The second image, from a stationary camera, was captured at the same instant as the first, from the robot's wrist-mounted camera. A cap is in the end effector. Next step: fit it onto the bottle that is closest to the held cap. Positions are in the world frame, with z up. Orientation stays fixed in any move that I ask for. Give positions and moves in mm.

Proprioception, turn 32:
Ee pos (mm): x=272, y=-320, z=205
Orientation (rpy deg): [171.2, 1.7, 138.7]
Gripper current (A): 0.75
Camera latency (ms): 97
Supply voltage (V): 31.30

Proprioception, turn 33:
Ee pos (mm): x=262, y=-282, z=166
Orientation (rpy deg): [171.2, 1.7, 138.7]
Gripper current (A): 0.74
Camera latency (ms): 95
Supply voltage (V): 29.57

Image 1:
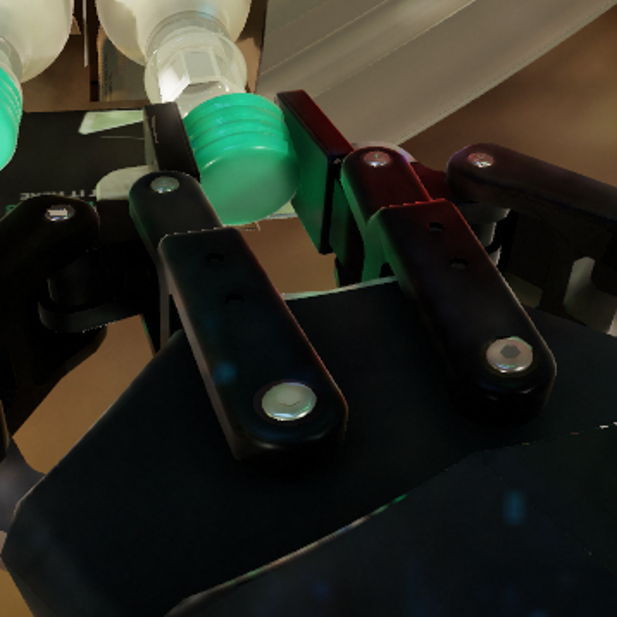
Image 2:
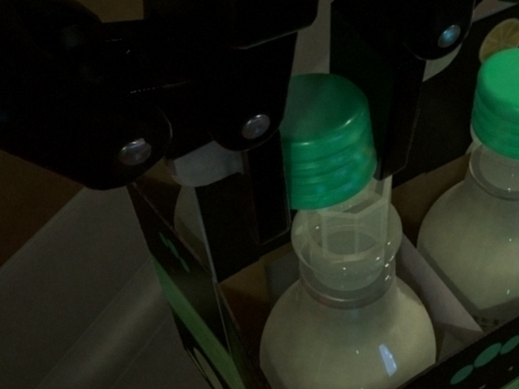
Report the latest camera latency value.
95 ms
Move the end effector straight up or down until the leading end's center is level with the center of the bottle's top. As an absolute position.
x=262, y=-282, z=162
